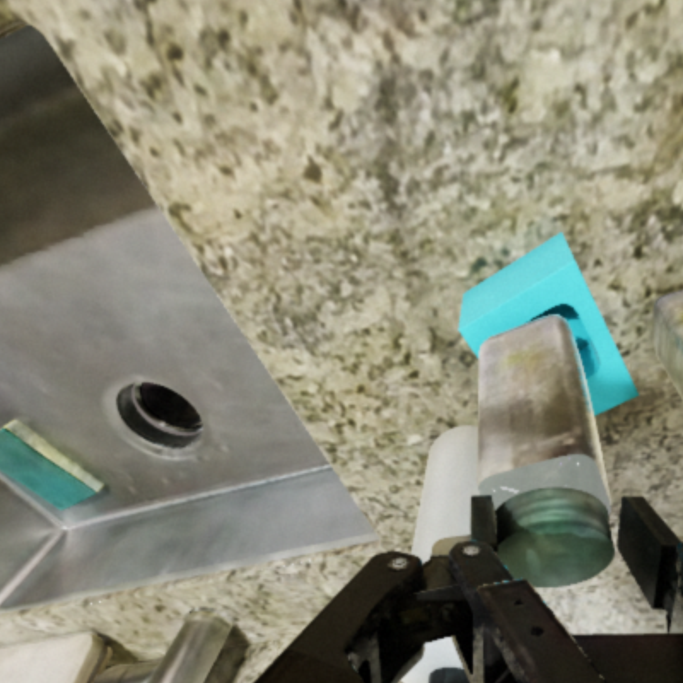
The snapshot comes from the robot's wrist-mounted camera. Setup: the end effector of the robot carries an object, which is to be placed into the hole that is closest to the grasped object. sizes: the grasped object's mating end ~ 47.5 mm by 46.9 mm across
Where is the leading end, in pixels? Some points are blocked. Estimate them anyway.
(532, 359)
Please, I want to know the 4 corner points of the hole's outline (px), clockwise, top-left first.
(488, 343), (569, 297), (606, 369), (530, 407)
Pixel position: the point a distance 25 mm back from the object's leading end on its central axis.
(536, 391)
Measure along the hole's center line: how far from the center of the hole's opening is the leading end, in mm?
17 mm
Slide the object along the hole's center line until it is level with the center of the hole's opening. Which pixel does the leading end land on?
(530, 345)
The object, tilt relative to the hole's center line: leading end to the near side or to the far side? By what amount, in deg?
9° to the near side
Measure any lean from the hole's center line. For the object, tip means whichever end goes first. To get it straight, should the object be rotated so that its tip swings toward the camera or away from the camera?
Away from the camera
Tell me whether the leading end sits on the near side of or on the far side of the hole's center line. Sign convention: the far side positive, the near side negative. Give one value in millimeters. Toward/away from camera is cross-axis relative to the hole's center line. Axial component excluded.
-9
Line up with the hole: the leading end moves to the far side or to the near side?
Far side
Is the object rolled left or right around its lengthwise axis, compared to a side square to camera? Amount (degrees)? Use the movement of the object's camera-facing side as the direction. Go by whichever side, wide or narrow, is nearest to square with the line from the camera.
11° left
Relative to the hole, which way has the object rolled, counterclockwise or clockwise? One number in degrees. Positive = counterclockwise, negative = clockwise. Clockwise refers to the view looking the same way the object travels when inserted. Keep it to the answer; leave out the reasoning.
-9
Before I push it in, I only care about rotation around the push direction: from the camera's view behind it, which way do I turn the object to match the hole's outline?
Counterclockwise
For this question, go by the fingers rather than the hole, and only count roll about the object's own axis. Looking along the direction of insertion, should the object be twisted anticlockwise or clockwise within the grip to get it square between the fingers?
clockwise
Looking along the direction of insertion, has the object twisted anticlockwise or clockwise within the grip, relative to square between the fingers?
anticlockwise
